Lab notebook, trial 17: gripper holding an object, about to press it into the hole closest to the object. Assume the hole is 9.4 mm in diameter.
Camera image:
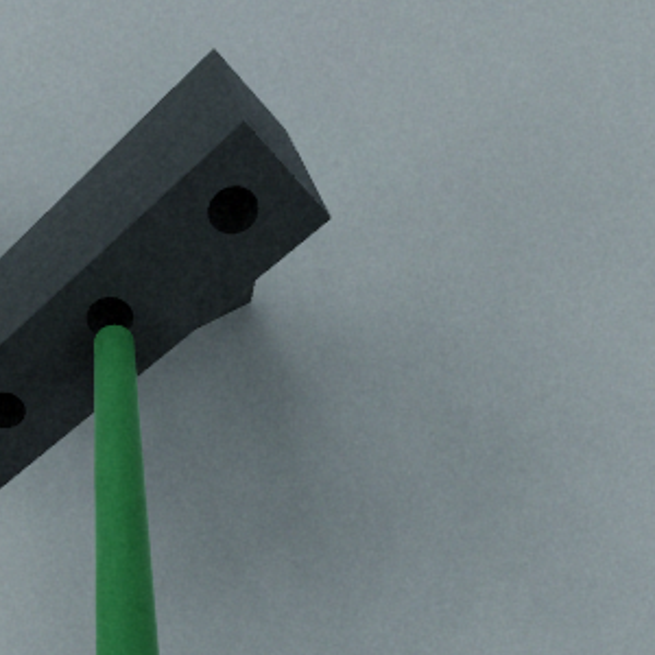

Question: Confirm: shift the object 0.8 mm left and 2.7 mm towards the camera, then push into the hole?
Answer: No. Tilt the object's back end 2 degrees away from the camera, pivoting on its leading end. Then make that move, and push it straight in.
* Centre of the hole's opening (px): (109, 318)
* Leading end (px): (114, 342)
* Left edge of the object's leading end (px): (94, 343)
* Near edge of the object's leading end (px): (113, 324)
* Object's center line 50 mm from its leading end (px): (120, 498)
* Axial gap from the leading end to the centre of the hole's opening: 5.2 mm
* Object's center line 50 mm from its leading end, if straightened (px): (116, 508)
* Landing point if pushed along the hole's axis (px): (113, 329)
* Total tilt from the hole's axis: 2 degrees
